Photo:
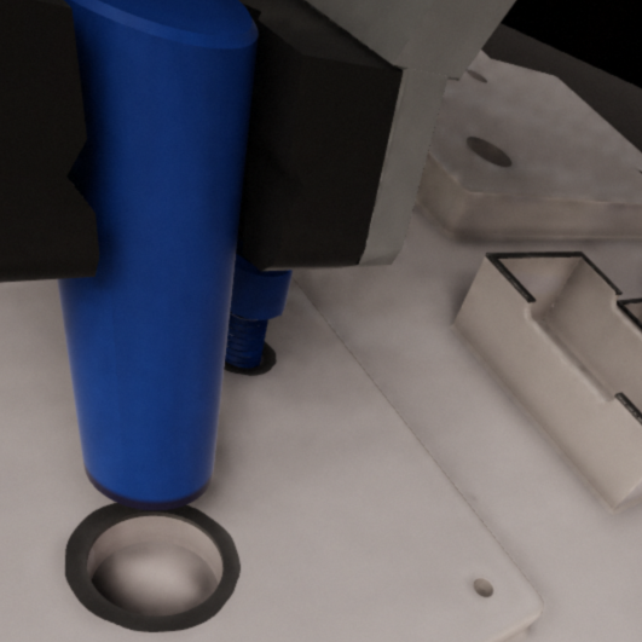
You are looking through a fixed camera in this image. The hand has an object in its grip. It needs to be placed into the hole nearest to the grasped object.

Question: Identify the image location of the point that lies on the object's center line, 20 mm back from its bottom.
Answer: [149, 338]
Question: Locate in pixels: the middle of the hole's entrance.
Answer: [158, 561]
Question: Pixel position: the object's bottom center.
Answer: [151, 467]
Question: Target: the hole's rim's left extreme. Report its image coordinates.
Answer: [86, 558]
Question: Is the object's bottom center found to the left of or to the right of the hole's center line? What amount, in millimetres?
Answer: 1 mm left
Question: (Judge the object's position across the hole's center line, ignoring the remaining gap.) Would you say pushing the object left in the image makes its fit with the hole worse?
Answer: Yes
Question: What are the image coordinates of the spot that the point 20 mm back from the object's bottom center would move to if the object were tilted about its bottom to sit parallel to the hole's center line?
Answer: [153, 341]
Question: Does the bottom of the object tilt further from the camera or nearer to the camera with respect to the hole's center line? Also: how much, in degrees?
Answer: 1° nearer
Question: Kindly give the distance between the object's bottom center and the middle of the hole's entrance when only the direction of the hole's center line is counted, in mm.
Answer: 8
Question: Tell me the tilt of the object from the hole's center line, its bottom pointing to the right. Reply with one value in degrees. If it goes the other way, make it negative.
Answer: 1
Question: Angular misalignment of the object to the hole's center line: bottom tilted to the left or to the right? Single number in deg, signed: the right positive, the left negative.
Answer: 1
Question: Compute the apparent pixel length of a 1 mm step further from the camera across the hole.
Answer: 6.1
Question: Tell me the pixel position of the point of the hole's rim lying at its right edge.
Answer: [223, 564]
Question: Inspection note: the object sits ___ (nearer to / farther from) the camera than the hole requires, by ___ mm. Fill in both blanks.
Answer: Farther from, 10 mm
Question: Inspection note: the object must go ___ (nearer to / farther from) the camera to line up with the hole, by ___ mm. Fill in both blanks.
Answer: Nearer to, 10 mm
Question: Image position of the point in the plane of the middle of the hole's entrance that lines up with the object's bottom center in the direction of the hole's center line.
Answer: [150, 503]
